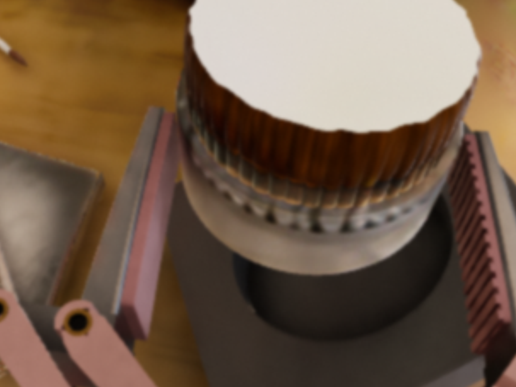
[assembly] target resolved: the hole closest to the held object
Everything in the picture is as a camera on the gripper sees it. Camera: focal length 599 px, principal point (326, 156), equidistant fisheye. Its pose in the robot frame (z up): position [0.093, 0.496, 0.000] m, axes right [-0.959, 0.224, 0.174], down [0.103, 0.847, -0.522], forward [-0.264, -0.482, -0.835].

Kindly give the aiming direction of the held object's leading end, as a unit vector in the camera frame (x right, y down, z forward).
[-0.13, 0.61, 0.78]

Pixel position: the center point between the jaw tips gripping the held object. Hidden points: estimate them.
(319, 114)

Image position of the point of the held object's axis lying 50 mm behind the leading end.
(332, 41)

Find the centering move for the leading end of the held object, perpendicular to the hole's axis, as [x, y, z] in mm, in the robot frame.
[-0.2, -0.4, 0.0]

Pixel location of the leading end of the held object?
(310, 160)

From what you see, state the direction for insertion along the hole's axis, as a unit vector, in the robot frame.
[-0.33, 0.25, -0.91]

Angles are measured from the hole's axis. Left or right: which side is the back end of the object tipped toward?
Right

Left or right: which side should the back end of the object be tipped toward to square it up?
Left

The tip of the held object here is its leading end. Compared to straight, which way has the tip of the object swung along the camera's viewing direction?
Away from the camera

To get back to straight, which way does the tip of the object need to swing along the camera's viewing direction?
Toward the camera

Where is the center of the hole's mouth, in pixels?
(339, 237)

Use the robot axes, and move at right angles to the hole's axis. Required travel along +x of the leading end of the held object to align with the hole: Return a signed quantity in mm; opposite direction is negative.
-0.2

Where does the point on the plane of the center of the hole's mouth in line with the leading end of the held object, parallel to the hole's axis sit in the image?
(339, 238)

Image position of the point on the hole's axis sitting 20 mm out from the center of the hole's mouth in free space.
(328, 206)

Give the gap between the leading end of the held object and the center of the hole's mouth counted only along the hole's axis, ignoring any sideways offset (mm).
45.4 mm

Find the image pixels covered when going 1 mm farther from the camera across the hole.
2.2
